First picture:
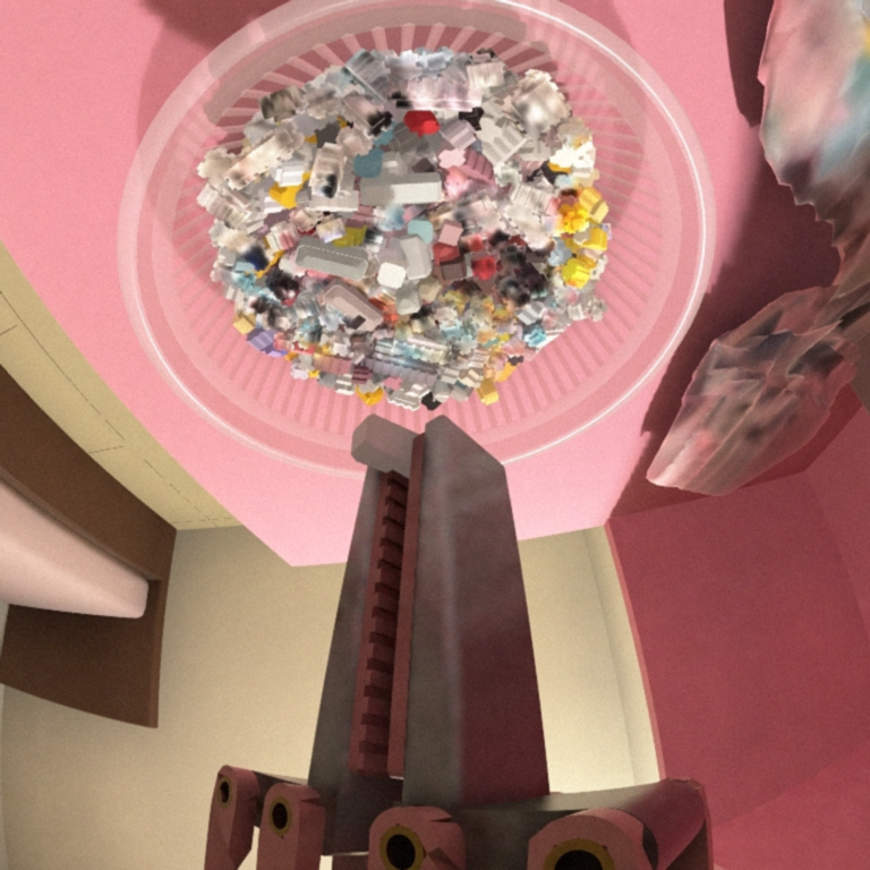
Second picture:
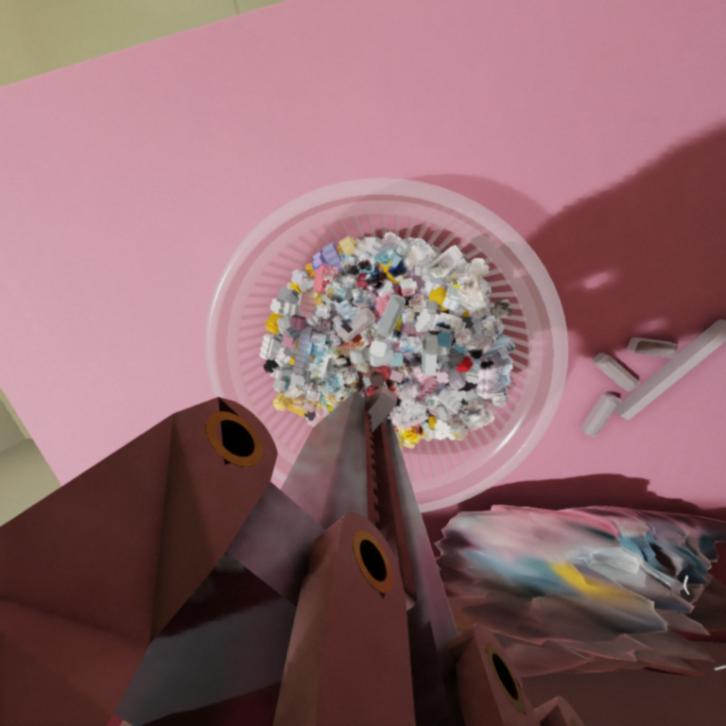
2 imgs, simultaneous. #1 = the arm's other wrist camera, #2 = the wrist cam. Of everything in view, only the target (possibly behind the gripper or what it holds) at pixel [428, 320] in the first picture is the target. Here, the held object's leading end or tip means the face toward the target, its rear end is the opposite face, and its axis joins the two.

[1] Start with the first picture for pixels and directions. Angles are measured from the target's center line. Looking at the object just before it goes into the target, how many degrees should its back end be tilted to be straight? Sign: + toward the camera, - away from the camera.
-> -3°
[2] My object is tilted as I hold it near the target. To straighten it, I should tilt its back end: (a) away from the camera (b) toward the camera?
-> a
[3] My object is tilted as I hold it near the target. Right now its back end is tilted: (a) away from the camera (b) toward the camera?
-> b
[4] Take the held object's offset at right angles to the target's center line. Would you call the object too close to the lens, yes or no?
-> Yes
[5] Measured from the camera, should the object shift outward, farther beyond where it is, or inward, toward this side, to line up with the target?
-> Outward
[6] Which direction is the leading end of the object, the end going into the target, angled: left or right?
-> right
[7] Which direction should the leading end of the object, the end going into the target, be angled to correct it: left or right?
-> left
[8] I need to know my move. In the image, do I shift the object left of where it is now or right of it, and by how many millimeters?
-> Right of it, 7.8 mm
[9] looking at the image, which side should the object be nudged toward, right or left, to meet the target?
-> right
